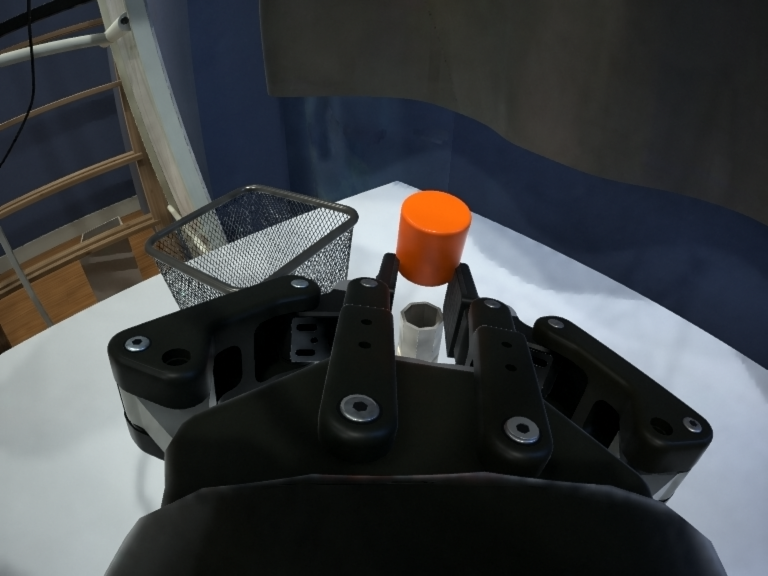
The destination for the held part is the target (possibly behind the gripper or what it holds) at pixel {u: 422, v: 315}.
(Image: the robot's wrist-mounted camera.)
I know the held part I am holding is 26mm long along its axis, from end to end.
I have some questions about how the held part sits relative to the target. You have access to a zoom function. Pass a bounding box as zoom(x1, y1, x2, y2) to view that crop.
zoom(300, 170, 510, 380)
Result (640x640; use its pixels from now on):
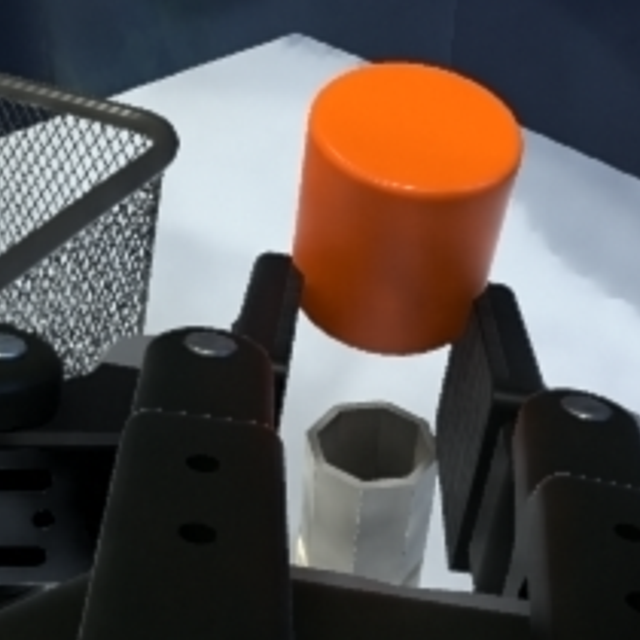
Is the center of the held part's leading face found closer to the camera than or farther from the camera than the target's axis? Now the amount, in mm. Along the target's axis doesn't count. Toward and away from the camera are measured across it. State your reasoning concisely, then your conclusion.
Bottom at (385, 287), target at (373, 442)
Gap along the axis ≈ 27.4 mm
Pushed straight on, it lands at (369, 449)
Its miss has a component of 7.7 px closer to the camera
Scale that way ≈ 4.71 px/mm
Offset = 7.7 / 4.71 = 1.6 mm
Answer: 1.6 mm closer
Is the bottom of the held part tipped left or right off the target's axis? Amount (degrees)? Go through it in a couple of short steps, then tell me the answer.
Bottom at (385, 287)
20 mm back along its center line: (409, 165)
If it were straight, that would be at (397, 146)
The difference has a component of 13.0 px right
At about 8.62 px/mm, that's 13.0 / 8.62 = 1.5 mm
Its top leans asin(1.5 / 20) = 4° that way, so its bottom points left
Answer: 4° left
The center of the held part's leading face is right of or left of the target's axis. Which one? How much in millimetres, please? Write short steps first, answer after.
Bottom at (385, 287), target at (373, 442)
Gap along the axis ≈ 27.4 mm
Pushed straight on, it lands at (369, 449)
Its miss has a component of 3.8 px left
Scale that way ≈ 7.12 px/mm
Offset = 3.8 / 7.12 = 0.5 mm
Answer: 0.5 mm left
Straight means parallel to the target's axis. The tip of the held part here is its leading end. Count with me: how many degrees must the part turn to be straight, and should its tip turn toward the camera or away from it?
11 degrees, toward the camera.
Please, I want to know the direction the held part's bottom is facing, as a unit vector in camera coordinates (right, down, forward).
[-0.06, 0.66, 0.75]
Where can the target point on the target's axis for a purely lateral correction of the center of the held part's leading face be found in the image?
(390, 280)
